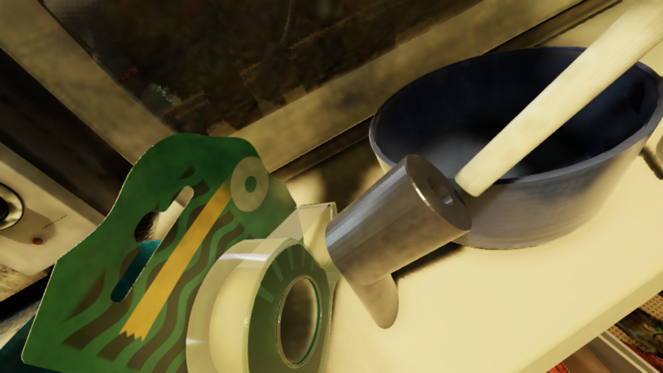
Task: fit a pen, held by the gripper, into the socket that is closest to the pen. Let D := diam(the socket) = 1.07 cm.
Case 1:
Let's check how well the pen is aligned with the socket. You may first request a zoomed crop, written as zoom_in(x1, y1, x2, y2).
zoom_in(390, 60, 600, 270)
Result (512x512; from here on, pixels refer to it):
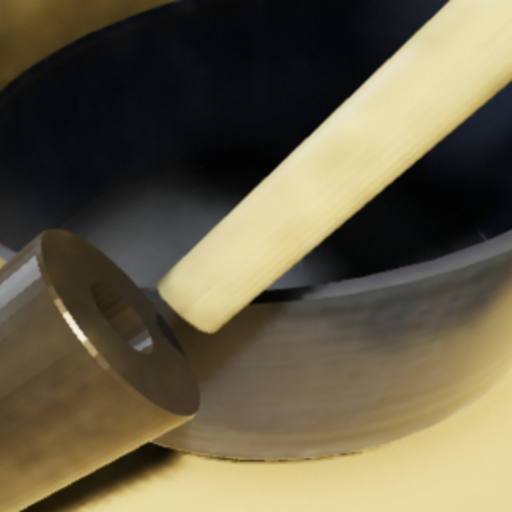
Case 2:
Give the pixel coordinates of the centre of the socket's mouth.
[121, 315]
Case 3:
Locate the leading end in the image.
[183, 308]
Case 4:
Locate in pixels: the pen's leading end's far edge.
[191, 302]
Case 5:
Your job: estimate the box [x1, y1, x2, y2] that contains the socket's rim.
[90, 279, 152, 353]
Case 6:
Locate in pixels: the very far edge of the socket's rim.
[133, 308]
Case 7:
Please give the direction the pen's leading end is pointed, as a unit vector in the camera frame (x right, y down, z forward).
[-0.47, 0.69, 0.55]
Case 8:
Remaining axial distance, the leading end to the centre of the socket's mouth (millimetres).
5.8 mm
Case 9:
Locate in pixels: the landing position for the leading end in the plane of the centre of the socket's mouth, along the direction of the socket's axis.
[140, 337]
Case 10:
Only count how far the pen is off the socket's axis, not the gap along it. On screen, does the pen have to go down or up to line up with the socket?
Up
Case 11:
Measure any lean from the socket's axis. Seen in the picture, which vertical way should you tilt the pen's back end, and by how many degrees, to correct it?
Down, 8.9°
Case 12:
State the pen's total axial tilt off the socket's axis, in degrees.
9.2°
